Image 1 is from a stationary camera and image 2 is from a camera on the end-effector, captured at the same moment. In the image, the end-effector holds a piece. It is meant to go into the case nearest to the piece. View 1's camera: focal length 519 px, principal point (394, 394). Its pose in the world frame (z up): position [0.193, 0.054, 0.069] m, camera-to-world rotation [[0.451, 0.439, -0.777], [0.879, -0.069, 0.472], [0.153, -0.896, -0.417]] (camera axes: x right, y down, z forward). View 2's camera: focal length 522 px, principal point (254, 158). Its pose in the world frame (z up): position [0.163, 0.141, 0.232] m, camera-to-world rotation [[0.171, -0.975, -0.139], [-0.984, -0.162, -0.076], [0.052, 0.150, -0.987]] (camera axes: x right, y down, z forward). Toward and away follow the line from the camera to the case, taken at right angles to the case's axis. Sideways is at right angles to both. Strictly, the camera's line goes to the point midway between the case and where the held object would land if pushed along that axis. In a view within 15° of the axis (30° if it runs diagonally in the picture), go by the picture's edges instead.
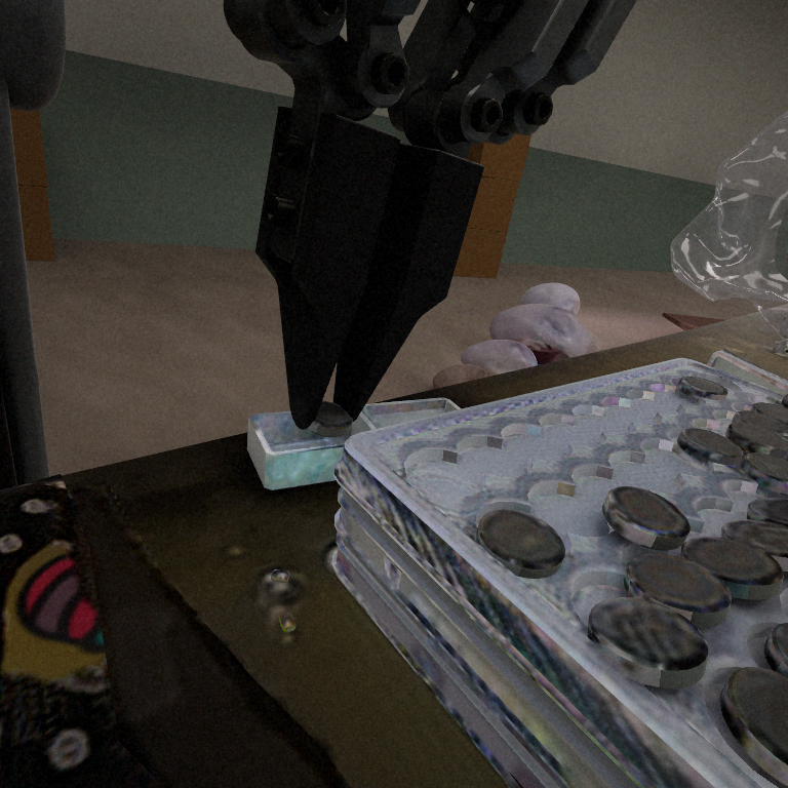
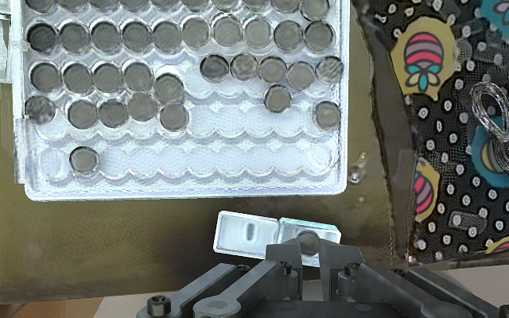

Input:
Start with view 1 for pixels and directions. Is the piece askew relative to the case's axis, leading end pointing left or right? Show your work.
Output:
Leading end at (324, 424)
10 mm back along its center line: (335, 386)
If it were straight, that would be at (329, 384)
The difference has a component of 6.8 px right
At about 4.69 px/mm, that's 6.8 / 4.69 = 1.4 mm
Its rear end leans asin(1.4 / 10) = 8° that way, so its leading end points left
Answer: left

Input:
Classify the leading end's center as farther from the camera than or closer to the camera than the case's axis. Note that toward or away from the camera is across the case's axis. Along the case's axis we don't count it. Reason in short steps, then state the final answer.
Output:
View 1: leading end at (324, 424), case at (317, 428)
View 2: leading end at (307, 242), case at (308, 245)
Let g be the gap along the axis, d the offset away from view 1's camera, and s the offset to the right in view 1
s ≈ 1.6 mm
In view 1 it looks 0.8 mm out along the axis: 0.87 g + 0.49 d = 0.8
In view 2 it looks 0.5 mm across the axis (right is positive): -0.85 d - 0.52 s = 0.5
Solving: g = 1.8 mm, d = -1.6 mm
Answer: closer
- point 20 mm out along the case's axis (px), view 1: (325, 345)
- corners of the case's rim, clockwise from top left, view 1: (253, 416), (353, 407), (380, 439), (272, 452)
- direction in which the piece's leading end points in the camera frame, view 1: [-0.30, 0.86, 0.42]
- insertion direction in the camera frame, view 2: [-0.05, -0.15, 0.99]
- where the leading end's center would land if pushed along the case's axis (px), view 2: (307, 241)
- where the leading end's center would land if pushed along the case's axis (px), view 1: (323, 432)
